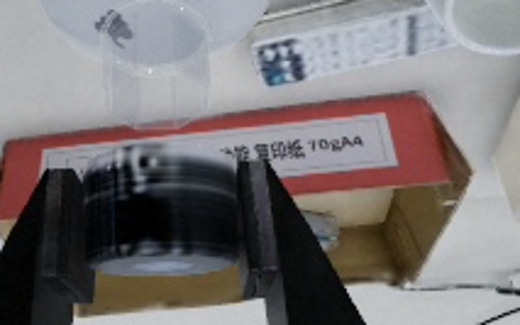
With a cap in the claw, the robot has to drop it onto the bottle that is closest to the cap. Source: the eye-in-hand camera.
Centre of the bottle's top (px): x=156, y=101
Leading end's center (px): x=159, y=167
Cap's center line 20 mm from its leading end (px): x=161, y=265
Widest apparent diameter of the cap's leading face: 153 px
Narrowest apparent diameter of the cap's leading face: 45 px
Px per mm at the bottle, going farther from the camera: 2.6
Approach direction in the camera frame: [-0.02, -0.81, 0.59]
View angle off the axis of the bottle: 53°
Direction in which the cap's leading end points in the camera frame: [-0.02, -0.93, 0.38]
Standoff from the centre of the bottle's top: 19.9 mm
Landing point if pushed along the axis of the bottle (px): x=157, y=91
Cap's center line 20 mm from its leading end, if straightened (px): x=162, y=258
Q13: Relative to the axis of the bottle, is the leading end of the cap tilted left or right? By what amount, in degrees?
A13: 0°
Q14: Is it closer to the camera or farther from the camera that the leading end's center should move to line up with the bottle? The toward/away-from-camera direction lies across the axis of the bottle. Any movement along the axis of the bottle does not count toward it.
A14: Farther
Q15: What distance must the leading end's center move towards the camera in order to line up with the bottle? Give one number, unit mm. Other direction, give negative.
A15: -3.9
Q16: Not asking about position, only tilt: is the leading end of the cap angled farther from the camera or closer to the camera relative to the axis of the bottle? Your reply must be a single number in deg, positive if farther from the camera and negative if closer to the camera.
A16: -14
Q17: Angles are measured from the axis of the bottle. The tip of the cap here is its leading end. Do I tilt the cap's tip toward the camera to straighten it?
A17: No.
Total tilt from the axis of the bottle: 14°
